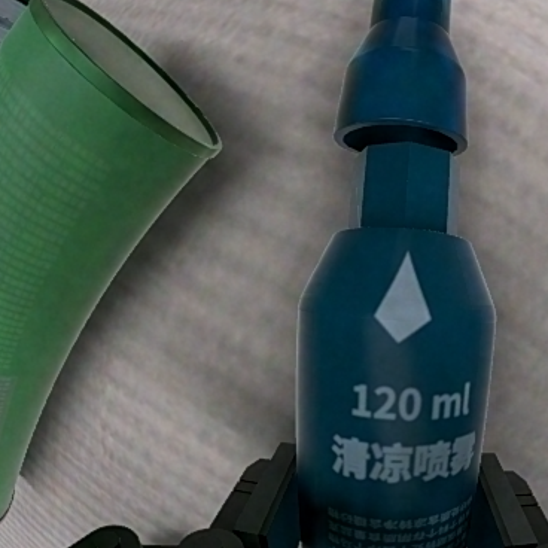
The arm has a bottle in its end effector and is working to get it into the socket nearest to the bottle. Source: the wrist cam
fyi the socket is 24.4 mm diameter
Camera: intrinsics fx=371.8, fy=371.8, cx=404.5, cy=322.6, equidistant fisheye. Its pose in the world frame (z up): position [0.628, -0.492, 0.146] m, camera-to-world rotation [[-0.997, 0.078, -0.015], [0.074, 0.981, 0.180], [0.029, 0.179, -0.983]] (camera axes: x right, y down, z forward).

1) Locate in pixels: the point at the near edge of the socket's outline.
(401,124)

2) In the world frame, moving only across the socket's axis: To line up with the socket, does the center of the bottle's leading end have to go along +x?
yes

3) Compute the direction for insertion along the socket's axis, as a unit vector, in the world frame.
[-0.14, -0.99, 0.00]

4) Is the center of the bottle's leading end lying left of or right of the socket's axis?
right

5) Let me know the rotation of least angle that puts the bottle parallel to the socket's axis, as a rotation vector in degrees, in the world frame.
[-6, 1, 0]

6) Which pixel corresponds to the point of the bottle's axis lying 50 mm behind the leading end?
(392,387)

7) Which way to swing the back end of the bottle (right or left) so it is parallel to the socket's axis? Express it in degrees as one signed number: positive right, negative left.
0

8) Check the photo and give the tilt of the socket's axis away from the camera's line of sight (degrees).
73 deg

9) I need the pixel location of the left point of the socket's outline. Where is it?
(343,141)

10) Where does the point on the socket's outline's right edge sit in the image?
(457,149)

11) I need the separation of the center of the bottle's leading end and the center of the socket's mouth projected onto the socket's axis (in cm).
0.34 cm

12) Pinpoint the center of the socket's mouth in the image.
(400,143)

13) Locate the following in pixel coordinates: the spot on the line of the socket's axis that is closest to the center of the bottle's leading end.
(399,158)

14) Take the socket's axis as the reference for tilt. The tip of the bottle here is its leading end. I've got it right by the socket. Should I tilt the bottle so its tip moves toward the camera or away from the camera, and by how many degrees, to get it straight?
Tip toward the camera, 6°

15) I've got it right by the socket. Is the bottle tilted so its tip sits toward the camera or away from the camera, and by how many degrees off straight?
Tip away from the camera, 6°

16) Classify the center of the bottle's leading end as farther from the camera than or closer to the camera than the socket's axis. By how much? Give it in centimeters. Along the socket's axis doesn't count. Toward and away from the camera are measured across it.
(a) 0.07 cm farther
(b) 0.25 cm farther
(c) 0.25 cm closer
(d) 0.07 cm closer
b

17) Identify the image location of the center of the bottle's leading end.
(407,162)

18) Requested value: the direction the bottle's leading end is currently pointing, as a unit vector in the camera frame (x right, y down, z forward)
[0.07, -0.99, -0.08]
